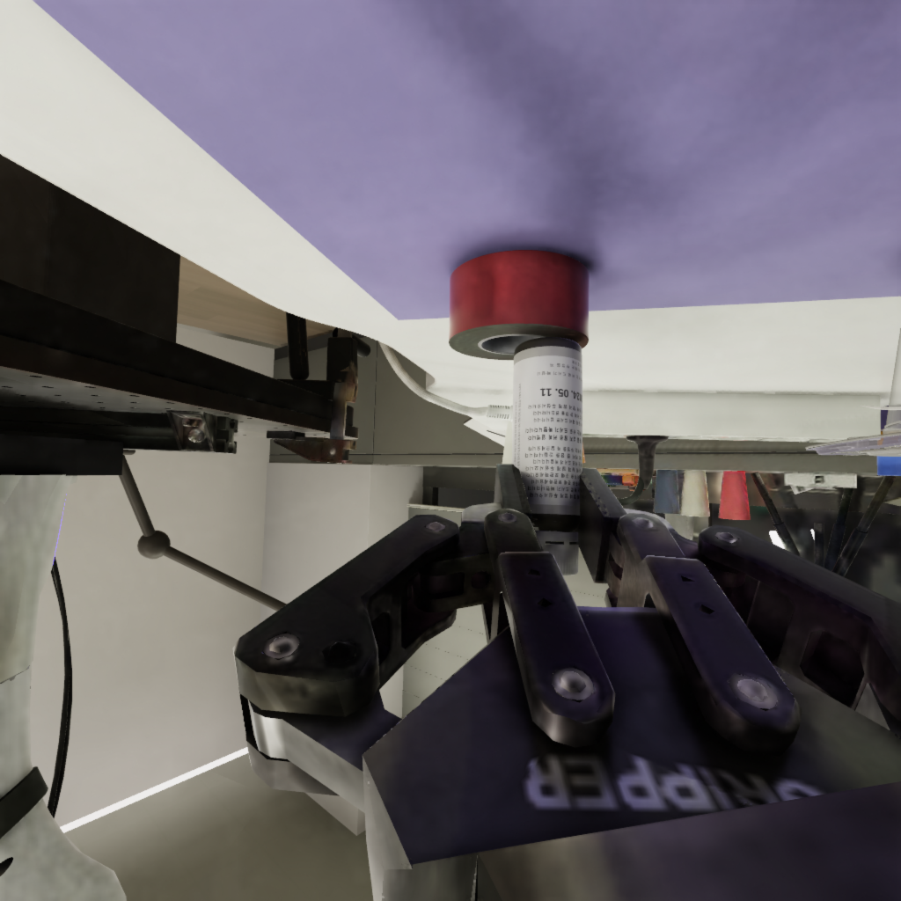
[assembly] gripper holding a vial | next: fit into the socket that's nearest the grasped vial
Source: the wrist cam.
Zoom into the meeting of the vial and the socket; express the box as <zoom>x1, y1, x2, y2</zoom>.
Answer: <zoom>380, 270, 740, 630</zoom>
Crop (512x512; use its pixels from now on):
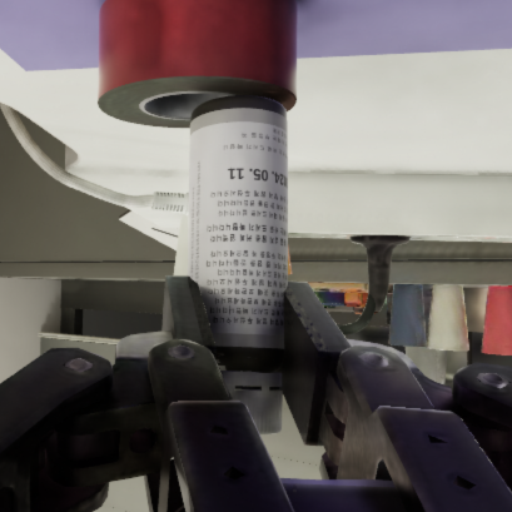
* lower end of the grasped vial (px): (238, 110)
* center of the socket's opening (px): (195, 107)
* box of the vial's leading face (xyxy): [191, 92, 286, 126]
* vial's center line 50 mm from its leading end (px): (236, 310)
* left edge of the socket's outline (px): (144, 107)
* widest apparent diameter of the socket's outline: 102 px
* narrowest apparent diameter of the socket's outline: 26 px
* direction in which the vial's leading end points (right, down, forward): [0.04, -0.99, 0.14]
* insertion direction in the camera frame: [0.03, -1.00, 0.04]
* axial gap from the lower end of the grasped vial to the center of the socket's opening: 3 mm
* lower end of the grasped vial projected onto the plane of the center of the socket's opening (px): (238, 98)
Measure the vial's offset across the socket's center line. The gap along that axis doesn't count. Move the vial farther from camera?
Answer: Yes
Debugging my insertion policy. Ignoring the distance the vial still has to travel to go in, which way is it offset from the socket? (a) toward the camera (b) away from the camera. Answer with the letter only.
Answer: a
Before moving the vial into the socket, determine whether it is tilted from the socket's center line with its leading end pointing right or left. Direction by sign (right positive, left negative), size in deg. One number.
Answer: 0
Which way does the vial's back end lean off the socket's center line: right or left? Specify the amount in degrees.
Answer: 0°
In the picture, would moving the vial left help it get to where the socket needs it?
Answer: Yes
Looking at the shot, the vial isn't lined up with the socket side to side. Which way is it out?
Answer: Right
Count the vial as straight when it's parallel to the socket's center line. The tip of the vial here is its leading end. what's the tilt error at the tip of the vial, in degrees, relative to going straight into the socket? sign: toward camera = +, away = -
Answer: -6°
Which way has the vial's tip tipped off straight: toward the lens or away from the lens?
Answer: Away from the lens, by 6°.
